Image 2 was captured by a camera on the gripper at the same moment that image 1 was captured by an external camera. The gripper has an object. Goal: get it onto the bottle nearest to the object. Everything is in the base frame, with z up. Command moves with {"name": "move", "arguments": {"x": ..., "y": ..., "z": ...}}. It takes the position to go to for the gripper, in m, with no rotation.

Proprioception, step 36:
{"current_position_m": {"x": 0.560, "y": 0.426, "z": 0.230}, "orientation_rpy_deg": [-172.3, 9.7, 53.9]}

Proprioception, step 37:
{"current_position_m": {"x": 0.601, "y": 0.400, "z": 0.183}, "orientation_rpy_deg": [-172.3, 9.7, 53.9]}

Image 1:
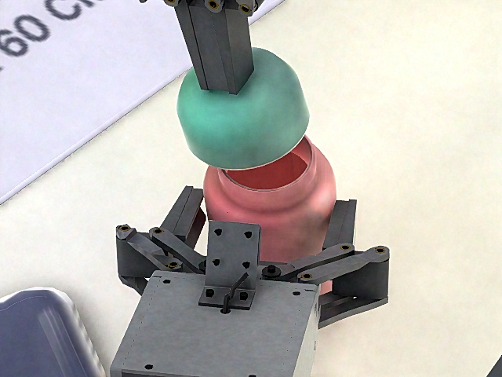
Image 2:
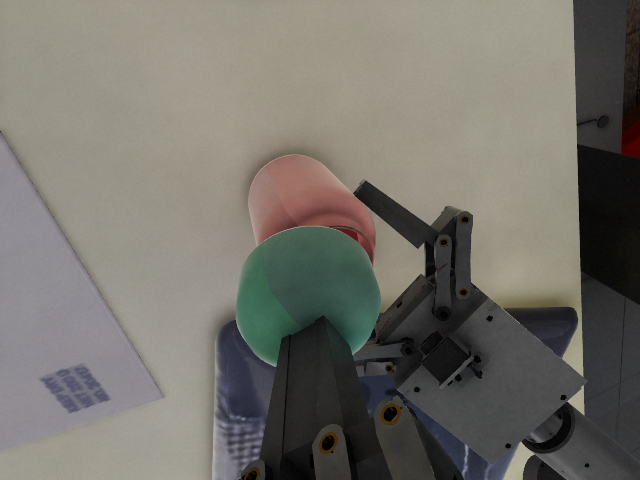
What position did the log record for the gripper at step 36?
{"x": 0.560, "y": 0.426, "z": 0.230}
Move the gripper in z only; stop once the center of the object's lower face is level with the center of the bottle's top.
{"name": "move", "arguments": {"x": 0.601, "y": 0.400, "z": 0.173}}
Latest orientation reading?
[-172.3, 9.7, 53.9]
